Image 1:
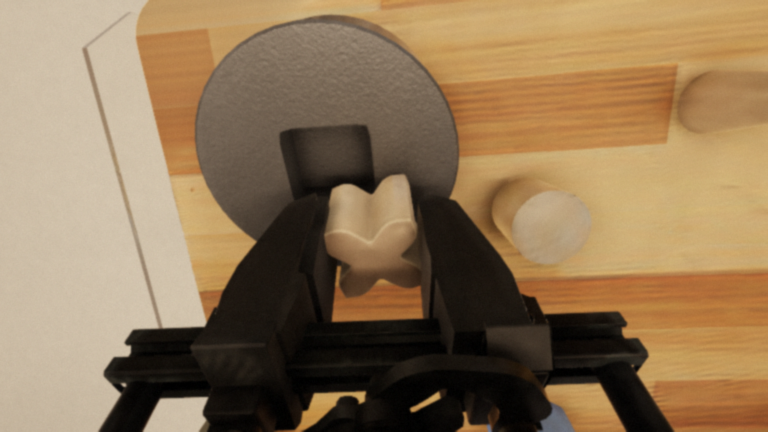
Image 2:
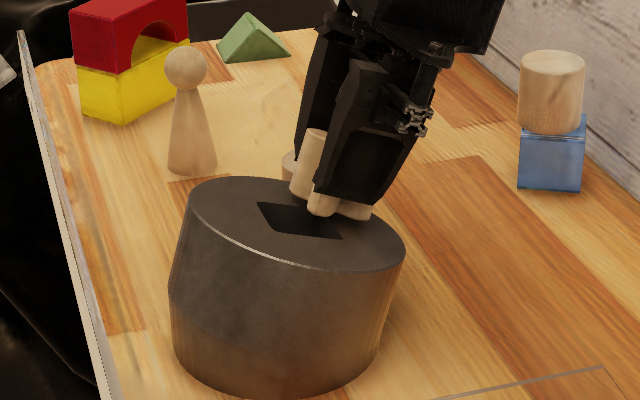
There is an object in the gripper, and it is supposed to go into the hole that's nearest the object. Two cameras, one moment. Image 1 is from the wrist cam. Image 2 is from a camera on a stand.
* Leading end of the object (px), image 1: [376, 210]
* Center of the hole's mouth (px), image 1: [329, 169]
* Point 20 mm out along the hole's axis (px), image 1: [321, 200]
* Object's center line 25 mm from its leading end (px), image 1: [375, 260]
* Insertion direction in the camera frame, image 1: [-0.02, -0.54, 0.84]
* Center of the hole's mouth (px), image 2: [298, 220]
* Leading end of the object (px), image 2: [327, 205]
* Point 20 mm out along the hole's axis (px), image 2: [312, 170]
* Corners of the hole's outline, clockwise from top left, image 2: [254, 200], [322, 209], [344, 240], [273, 231]
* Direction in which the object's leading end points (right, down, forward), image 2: [-0.28, 0.90, 0.32]
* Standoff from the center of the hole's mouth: 2.1 mm
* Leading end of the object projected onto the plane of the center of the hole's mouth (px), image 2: [326, 210]
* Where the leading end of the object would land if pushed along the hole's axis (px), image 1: [376, 207]
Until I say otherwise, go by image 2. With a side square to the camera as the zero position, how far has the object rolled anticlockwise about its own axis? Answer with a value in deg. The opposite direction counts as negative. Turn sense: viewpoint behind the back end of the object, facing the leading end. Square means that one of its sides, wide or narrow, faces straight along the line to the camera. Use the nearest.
31.6
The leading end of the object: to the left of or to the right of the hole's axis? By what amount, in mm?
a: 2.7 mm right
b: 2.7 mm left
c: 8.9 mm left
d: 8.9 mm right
d
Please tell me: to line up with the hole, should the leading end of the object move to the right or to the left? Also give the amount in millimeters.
Left, 8.9 mm
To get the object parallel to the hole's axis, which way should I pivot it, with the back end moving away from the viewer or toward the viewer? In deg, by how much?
Toward, 0.3°
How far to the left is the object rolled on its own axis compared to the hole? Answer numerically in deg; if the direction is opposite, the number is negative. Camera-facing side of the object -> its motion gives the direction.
-7.6
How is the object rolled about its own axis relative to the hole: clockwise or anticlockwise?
Anticlockwise
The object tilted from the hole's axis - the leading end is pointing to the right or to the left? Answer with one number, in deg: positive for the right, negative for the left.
-1.5
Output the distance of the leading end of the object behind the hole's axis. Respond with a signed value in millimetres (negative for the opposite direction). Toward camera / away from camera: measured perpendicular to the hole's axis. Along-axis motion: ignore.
18.4
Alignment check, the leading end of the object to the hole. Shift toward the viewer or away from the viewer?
Toward
